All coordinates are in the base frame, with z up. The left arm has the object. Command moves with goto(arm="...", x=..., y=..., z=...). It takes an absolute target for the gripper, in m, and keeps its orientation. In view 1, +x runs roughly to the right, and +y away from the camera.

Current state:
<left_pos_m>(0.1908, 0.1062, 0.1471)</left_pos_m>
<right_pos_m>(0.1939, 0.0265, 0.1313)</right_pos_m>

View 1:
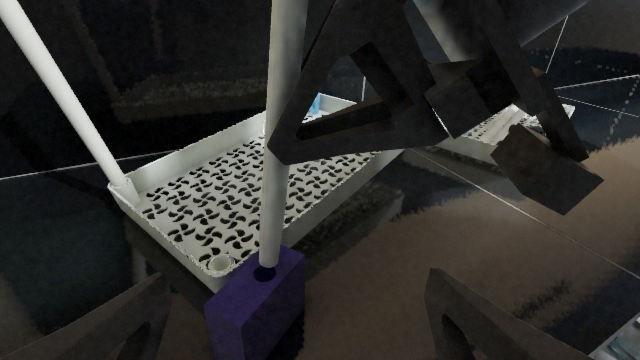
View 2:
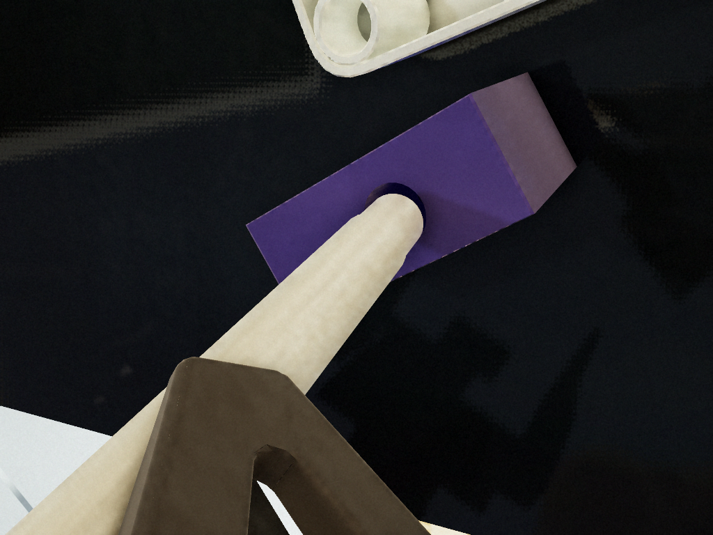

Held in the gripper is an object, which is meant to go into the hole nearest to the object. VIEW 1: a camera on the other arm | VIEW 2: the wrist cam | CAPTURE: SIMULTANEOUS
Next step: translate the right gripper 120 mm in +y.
goto(arm="right", x=0.1939, y=0.1465, z=0.1313)
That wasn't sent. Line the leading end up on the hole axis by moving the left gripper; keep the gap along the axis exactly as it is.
goto(arm="left", x=0.1879, y=0.1039, z=0.1471)
